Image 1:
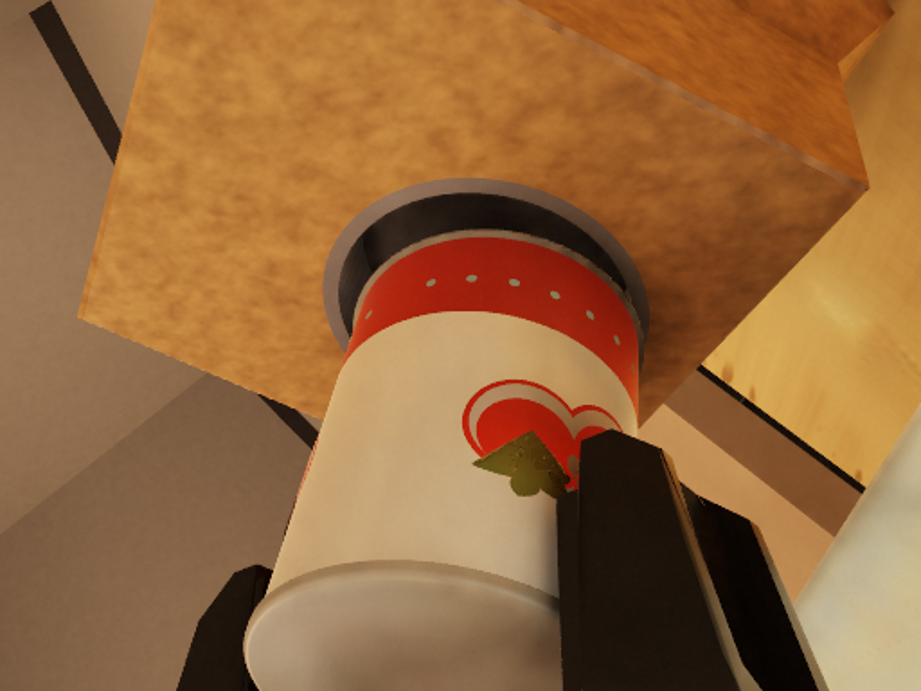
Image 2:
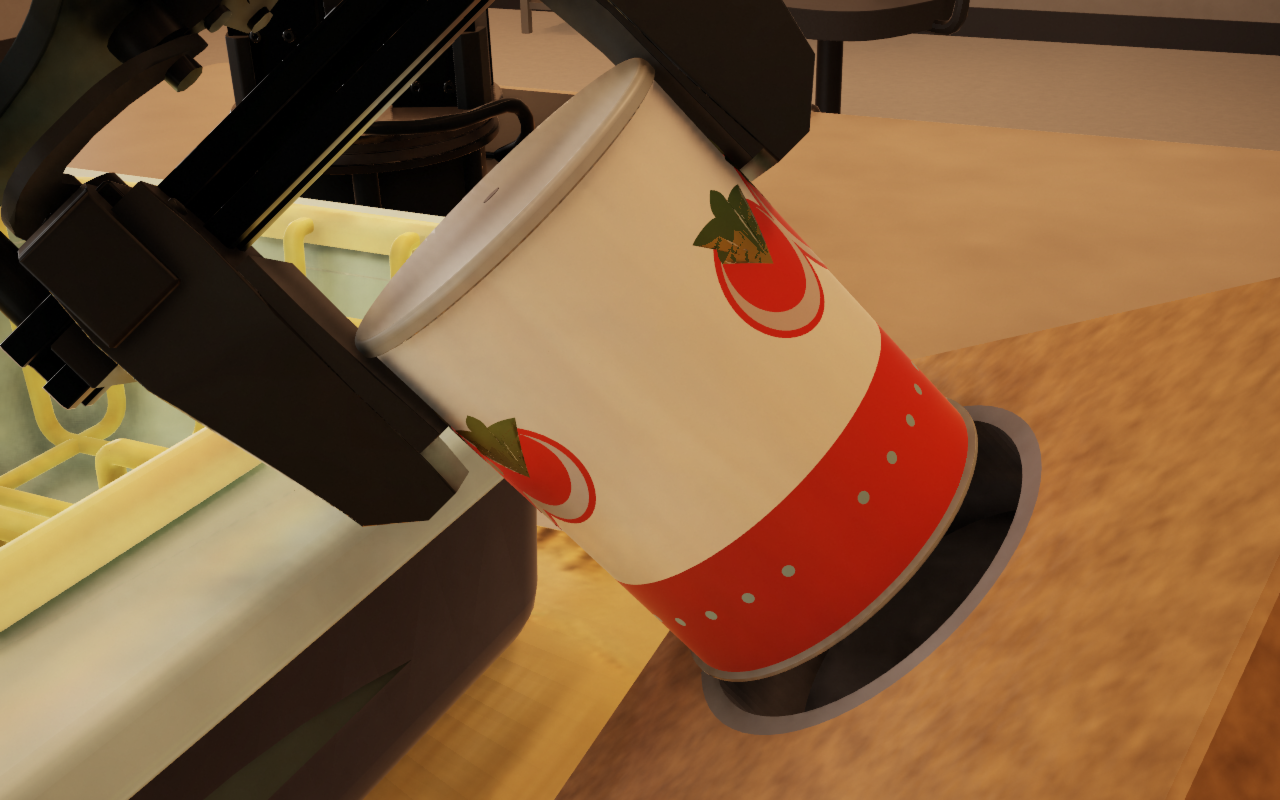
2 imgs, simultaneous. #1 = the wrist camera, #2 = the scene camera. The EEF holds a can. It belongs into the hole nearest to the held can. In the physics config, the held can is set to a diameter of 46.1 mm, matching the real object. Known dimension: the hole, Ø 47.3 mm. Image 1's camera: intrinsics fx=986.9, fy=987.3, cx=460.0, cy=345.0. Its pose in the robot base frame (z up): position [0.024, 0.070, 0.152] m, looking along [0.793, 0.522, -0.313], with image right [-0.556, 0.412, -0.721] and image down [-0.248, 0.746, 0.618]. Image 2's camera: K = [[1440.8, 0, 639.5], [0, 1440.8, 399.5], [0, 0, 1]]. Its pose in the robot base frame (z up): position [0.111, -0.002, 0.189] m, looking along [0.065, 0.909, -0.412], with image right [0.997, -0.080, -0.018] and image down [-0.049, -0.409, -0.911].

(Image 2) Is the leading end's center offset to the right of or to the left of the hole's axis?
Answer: Left
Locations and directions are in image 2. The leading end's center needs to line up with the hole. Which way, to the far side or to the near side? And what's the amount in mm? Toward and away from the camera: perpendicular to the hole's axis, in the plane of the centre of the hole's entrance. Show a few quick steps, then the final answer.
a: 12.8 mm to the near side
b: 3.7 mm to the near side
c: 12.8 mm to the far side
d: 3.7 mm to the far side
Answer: Image 2: leading end at (827, 533), hole at (860, 560)
Image 1: leading end at (496, 347), hole at (482, 316)
Let g be the gap along the axis, d the offset away from image 2's camera, and s the offset to the right in image 2
s ≈ -0.7 mm
In image 2 it looks 5.2 mm out along the axis: 0.89 g + 0.46 d = 5.2
In image 1 it looks 3.1 mm across the axis (right is positive): 0.7 d - 0.71 s = 3.1
Solving: g = 3.9 mm, d = 3.7 mm
Answer: b
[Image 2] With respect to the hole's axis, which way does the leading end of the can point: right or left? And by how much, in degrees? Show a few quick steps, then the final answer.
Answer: Leading end at (827, 533)
50 mm back along its center line: (549, 254)
If it were straight, that would be at (553, 251)
The difference has a component of 4.5 px left
At about 8.66 px/mm, that's 4.5 / 8.66 = 0.5 mm
Its back end leans asin(0.5 / 50) = 1° that way, so its leading end points right
Answer: Right, 1 degree
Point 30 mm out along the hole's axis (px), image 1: (453, 459)
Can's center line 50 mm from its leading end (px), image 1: (449, 624)
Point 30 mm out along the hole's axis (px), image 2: (701, 395)
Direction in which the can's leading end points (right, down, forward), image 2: [0.68, 0.67, 0.29]
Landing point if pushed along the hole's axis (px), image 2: (847, 554)
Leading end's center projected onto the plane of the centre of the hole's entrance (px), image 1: (499, 330)
